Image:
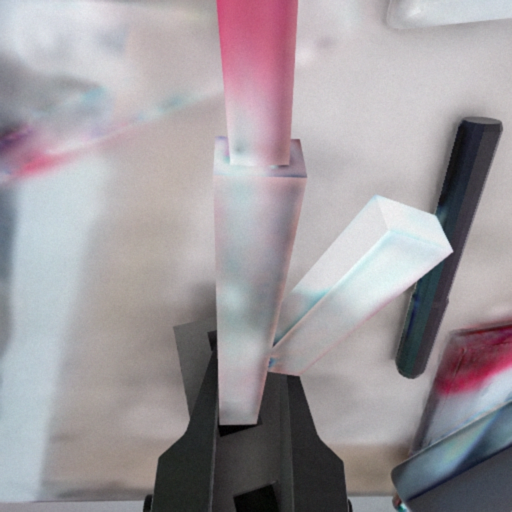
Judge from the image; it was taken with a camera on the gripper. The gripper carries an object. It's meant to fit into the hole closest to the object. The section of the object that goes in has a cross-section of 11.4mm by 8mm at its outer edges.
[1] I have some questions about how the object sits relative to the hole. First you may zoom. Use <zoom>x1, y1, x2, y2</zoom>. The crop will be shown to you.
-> <zoom>180, 370, 290, 480</zoom>
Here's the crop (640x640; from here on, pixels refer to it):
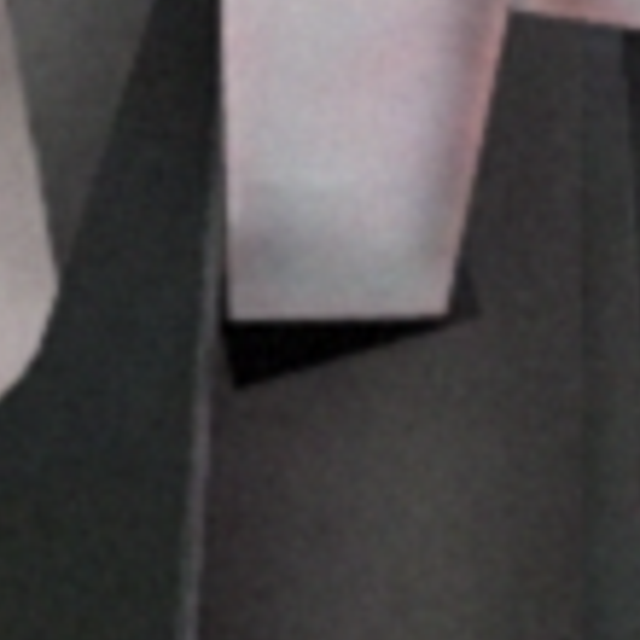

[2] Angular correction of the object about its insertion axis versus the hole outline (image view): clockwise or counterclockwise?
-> counterclockwise

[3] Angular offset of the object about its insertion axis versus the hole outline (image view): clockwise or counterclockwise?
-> clockwise

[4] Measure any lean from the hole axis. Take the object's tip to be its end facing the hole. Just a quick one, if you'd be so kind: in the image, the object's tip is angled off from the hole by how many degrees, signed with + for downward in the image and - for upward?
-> +7°

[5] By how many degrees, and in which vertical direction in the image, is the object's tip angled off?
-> 7° down

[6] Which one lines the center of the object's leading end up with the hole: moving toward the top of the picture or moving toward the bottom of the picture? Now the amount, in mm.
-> 0.5 mm down

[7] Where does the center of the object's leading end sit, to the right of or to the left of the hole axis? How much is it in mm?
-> 0.1 mm right
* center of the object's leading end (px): (337, 238)
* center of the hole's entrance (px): (335, 256)
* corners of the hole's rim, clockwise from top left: (192, 196), (430, 129), (481, 316), (233, 391)
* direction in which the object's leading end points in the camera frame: [-0.04, 0.65, 0.76]

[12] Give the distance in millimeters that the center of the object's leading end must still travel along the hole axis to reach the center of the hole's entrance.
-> Can't tell exactly when looking along the axis: probably 0 to 13 mm. A side view would help.
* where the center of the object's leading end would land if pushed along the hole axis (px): (337, 245)
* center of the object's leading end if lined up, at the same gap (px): (335, 249)
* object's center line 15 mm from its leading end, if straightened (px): (340, 168)
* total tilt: 7°
